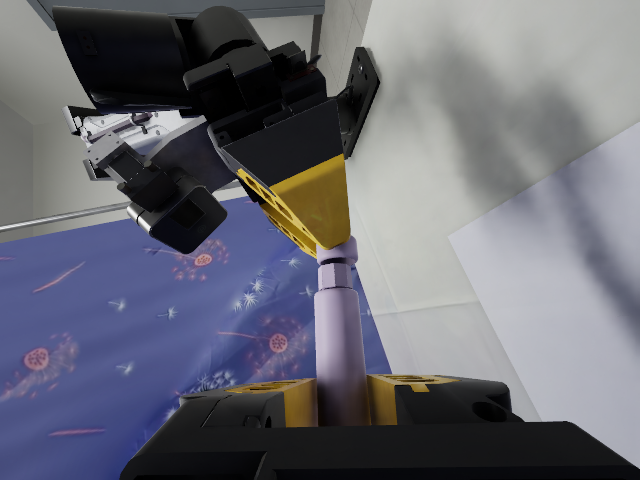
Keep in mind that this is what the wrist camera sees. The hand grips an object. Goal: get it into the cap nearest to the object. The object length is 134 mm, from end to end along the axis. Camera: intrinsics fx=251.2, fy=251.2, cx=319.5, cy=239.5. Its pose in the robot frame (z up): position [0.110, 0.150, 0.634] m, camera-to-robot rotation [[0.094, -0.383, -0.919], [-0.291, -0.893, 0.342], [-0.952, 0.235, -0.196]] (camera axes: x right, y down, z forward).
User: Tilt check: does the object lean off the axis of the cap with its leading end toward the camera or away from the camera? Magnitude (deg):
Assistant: away, 1 deg

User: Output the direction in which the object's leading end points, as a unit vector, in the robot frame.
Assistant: [-0.02, 0.97, -0.26]

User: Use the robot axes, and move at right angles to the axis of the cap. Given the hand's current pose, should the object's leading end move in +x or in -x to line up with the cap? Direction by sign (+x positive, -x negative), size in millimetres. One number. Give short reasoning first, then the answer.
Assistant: Move right ≈ 2.1 mm, along [0.17, -0.24, -0.95]
Move away from the camera ≈ 0.3 mm, along [-0.98, -0.04, -0.17]
x: 2.1 × 0.17 + 0.3 × -0.98 = 0.1 mm
So: 0.1

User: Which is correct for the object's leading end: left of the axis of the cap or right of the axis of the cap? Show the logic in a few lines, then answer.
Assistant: Leading end at (334, 268), cap at (337, 262)
Gap along the axis ≈ 2.8 mm
Pushed straight in, it lands at (333, 262)
Its miss has a component of 4.0 px left
Scale that way ≈ 1.93 px/mm
Offset = 4.0 / 1.93 = 2.1 mm
So: left
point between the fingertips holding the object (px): (343, 394)
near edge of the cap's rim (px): (337, 257)
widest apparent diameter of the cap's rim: 35 px
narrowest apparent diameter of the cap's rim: 10 px
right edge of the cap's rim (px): (355, 261)
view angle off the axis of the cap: 73 deg
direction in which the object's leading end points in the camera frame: [-0.04, -0.92, 0.40]
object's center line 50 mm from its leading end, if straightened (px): (342, 378)
